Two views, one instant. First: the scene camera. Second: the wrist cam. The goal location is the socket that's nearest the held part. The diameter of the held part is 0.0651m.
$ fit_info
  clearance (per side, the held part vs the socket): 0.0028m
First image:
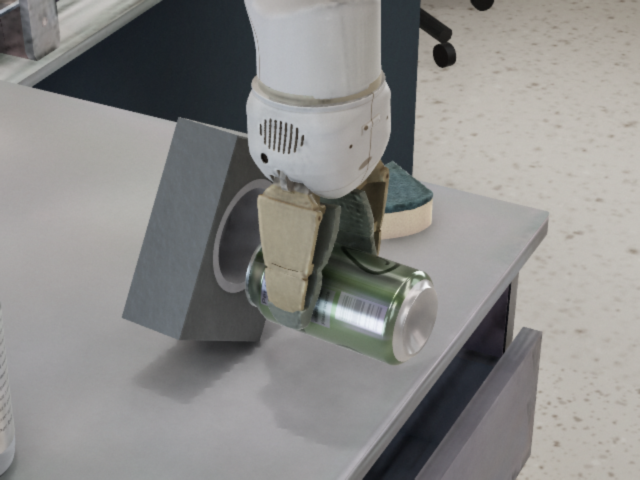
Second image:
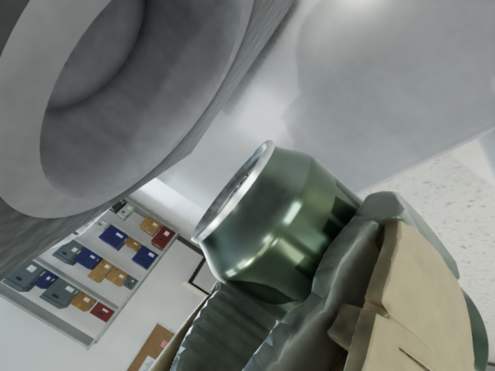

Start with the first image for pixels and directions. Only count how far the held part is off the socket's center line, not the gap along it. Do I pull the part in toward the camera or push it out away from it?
Push it out away from the camera, 16 mm.
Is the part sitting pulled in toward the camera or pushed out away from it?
Pulled in toward the camera, 16 mm.
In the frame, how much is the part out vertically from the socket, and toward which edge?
18 mm, toward the bottom edge
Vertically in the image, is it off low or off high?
Low
